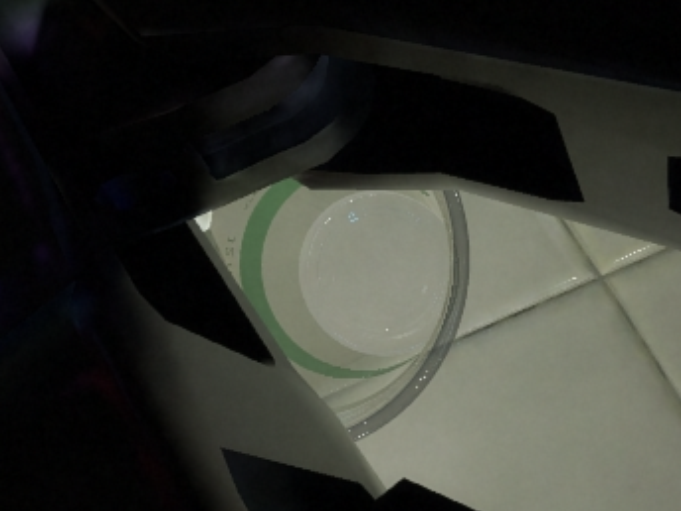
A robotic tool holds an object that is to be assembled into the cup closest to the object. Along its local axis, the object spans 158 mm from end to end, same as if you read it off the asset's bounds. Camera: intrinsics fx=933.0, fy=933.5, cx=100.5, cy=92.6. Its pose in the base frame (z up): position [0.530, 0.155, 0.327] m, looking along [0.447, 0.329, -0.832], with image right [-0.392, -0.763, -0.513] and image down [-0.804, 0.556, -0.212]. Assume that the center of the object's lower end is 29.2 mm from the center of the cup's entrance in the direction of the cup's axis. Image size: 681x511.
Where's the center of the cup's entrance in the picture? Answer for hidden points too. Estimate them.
[260, 248]
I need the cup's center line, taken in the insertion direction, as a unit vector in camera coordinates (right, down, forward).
[0.51, 0.21, 0.83]
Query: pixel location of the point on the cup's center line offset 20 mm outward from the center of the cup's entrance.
[227, 241]
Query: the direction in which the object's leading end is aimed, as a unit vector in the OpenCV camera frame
[0.44, 0.33, 0.84]
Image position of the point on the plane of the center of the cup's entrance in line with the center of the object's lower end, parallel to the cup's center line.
[253, 242]
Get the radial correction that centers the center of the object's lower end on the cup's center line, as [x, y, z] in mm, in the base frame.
[-2.2, -1.0, 0.0]
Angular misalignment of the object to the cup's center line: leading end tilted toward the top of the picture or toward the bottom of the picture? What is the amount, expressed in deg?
Unclear from this view: somewhere between 4° down and 32° down. A closer look or another angle would help.
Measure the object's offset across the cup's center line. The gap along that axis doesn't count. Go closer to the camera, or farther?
Closer.
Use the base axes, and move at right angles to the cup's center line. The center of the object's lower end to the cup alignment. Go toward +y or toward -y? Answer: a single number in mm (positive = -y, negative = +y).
1
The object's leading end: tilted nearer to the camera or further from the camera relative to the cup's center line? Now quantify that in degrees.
Unclear from this view: somewhere between 12° nearer and 16° further. A closer look or another angle would help.
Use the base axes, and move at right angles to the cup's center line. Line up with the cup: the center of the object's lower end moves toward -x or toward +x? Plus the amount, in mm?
-x, 2 mm
